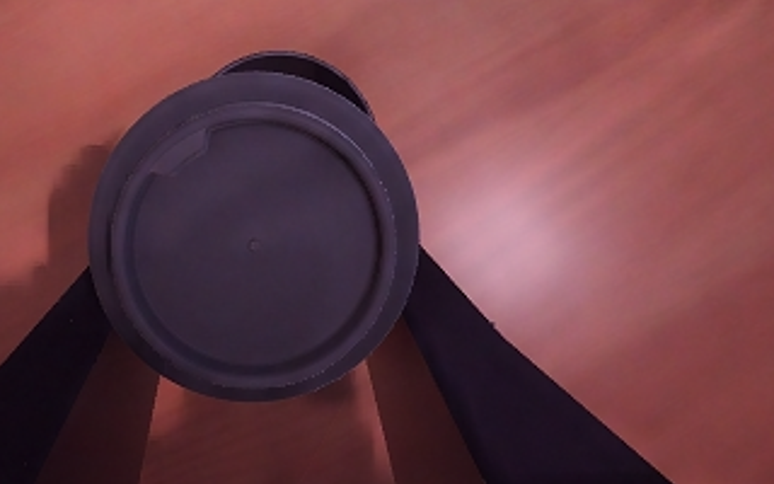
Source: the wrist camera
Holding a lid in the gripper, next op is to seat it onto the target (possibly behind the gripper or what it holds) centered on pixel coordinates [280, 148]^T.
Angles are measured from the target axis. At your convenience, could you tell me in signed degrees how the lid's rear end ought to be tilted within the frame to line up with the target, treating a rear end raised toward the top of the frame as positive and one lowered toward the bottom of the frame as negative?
+11°
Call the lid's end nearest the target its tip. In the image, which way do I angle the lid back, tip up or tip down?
Tip down
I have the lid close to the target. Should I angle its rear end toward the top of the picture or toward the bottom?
Top
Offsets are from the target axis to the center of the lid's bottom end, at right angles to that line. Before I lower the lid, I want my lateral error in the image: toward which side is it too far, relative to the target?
The left.
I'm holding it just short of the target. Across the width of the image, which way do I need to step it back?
To the right.
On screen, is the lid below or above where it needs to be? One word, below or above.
below
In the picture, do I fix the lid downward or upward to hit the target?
Fix it upward in the picture.
